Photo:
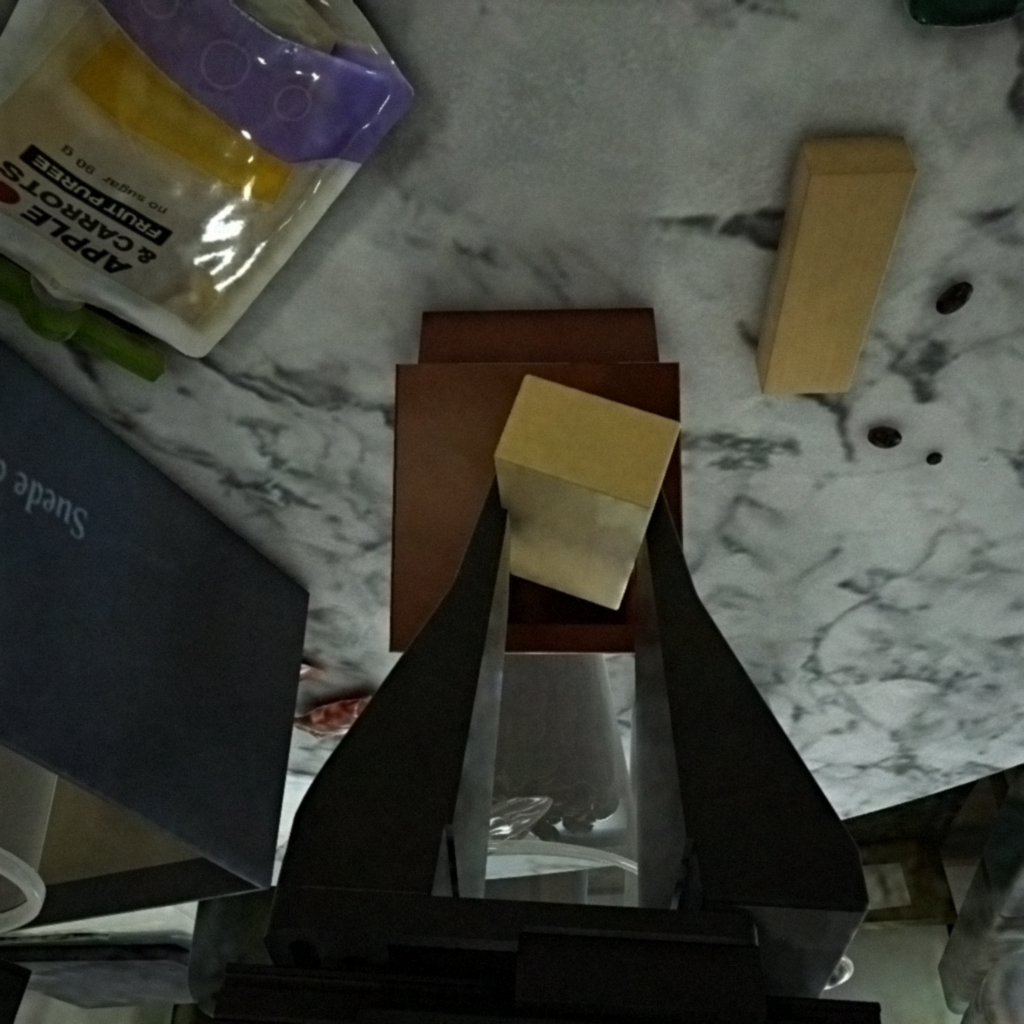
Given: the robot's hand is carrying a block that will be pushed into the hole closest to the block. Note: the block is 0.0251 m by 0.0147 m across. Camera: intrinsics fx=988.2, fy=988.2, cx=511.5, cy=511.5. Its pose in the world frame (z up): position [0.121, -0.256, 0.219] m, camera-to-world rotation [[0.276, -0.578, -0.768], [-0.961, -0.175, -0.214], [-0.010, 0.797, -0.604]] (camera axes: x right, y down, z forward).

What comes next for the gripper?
Swing the block's back end 9 degrees toward the bottom of the picture, pivoting on its leading end. Turn it 19 degrees anticlockwise, as seen from its back end. Move the block 3.3 mm toward the bottom of the picture. Then slide it straight in.
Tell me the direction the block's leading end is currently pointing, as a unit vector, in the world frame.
[-0.90, -0.29, -0.34]
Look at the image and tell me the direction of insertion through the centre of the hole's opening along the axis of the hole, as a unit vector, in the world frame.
[-0.83, -0.27, -0.48]
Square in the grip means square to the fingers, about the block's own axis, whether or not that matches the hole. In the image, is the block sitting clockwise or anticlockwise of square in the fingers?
clockwise
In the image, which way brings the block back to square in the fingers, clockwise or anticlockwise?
anticlockwise
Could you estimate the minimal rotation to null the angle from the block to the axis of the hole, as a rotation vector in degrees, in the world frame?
[3, -9, 0]
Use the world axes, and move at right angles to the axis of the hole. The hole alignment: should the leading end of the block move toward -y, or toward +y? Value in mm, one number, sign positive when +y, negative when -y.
0.9
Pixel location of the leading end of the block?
(573, 562)
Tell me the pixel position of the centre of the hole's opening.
(567, 579)
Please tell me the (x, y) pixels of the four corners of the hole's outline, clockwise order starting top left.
(499, 534), (634, 534), (635, 624), (498, 623)
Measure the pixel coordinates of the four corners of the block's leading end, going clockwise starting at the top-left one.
(531, 514), (638, 550), (617, 611), (509, 574)
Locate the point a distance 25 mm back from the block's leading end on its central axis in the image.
(577, 530)
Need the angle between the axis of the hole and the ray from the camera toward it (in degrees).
5
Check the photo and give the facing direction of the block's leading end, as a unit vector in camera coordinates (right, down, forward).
[0.03, 0.30, 0.95]
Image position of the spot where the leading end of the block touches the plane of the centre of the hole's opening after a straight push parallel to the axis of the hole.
(573, 564)
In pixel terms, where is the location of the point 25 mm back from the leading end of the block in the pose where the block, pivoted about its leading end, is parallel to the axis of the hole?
(577, 550)
